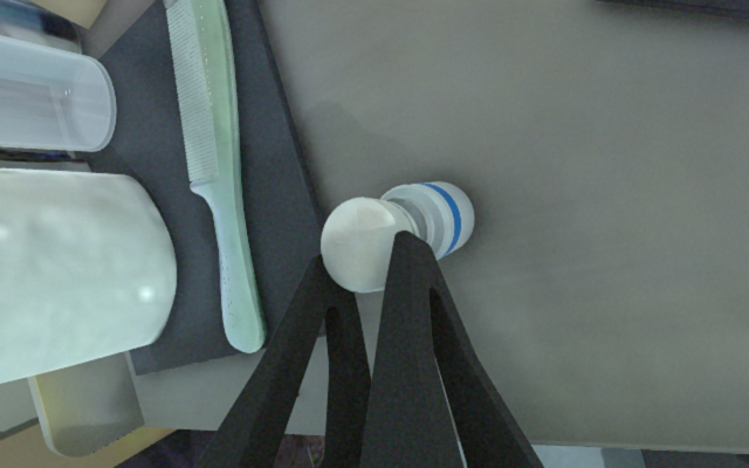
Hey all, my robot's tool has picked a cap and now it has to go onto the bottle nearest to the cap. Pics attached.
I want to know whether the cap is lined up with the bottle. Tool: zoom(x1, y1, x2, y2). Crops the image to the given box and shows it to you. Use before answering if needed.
zoom(330, 150, 470, 290)
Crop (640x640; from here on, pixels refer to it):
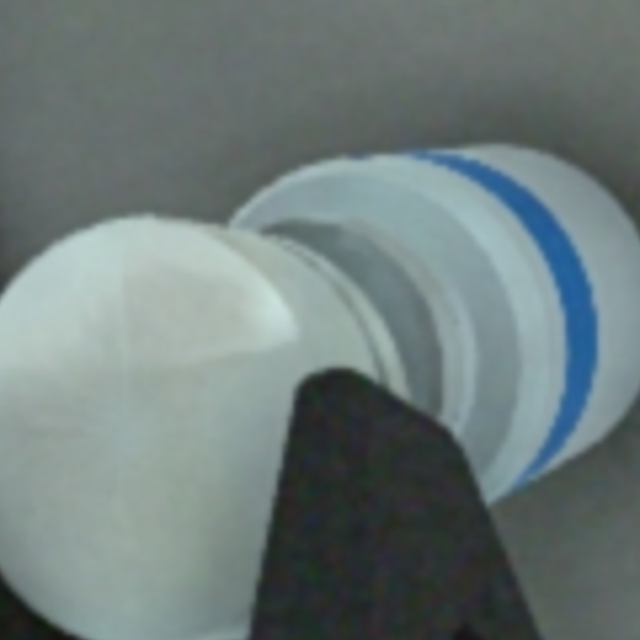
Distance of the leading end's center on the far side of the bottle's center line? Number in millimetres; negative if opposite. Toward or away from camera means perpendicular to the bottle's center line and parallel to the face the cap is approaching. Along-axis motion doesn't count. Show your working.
Leading end at (222, 434), bottle at (305, 369)
Gap along the axis ≈ 8.6 mm
Pushed straight on, it lands at (282, 415)
Its miss has a component of 35.1 px further from the camera
Scale that way ≈ 12.39 px/mm
Offset = 35.1 / 12.39 = 2.8 mm
So: +2.8
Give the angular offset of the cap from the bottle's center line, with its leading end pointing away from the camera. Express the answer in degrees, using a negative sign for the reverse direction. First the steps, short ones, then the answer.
Leading end at (222, 434)
10 mm back along its center line: (144, 433)
If it were straight, that would be at (143, 460)
The difference has a component of 7.4 px nearer to the camera
At about 13.35 px/mm, that's 7.4 / 13.35 = 0.6 mm
Its tail end leans asin(0.6 / 10) = 3° that way, so its leading end points further from the camera
So: +3
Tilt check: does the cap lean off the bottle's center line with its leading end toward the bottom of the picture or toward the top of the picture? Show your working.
Leading end at (222, 434)
10 mm back along its center line: (144, 433)
If it were straight, that would be at (143, 460)
The difference has a component of 25.9 px toward the top of the picture
At about 16.08 px/mm, that's 25.9 / 16.08 = 1.6 mm
Its tail end leans asin(1.6 / 10) = 9° that way, so its leading end points toward the bottom of the picture
So: down
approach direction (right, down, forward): [0.50, -0.14, 0.85]
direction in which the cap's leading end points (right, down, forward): [0.50, 0.03, 0.87]
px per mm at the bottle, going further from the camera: 12.5
